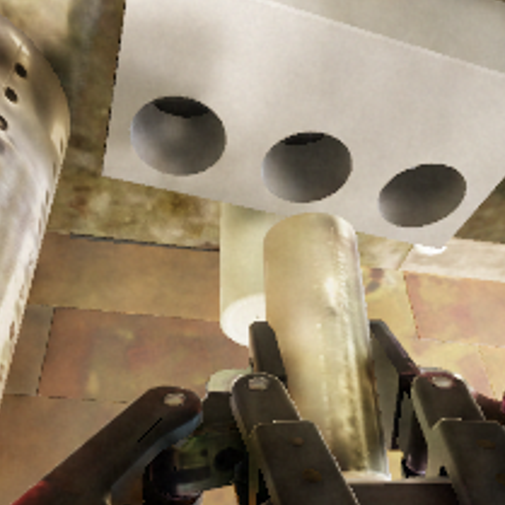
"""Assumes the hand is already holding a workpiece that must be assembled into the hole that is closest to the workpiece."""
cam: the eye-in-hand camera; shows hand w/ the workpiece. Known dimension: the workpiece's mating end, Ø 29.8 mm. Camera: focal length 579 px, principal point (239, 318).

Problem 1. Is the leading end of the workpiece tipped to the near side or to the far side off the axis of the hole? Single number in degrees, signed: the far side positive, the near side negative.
-4
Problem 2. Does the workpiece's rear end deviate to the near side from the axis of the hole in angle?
No
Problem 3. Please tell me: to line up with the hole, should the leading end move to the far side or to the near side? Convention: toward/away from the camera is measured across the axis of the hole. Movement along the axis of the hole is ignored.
Near side
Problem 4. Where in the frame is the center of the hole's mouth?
(306, 169)
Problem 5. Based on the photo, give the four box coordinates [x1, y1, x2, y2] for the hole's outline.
[261, 131, 352, 203]
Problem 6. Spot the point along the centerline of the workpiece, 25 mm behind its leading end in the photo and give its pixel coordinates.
(314, 307)
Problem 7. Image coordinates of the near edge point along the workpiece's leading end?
(305, 211)
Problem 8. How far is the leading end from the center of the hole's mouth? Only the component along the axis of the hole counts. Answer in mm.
31.7 mm
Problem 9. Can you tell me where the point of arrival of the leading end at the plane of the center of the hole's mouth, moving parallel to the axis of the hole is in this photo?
(302, 175)
